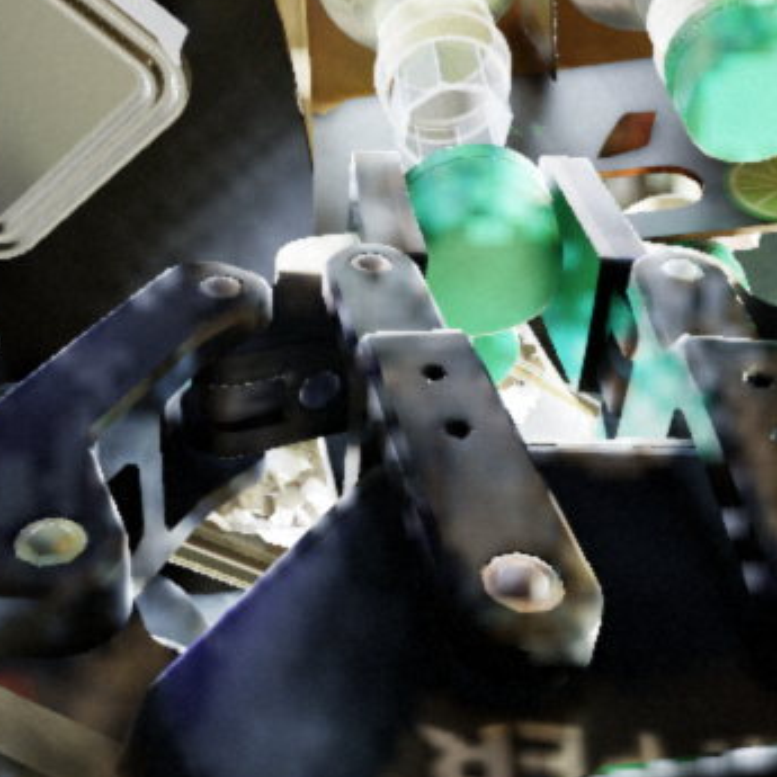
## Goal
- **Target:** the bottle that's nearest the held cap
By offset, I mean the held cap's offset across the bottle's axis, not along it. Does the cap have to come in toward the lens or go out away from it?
out
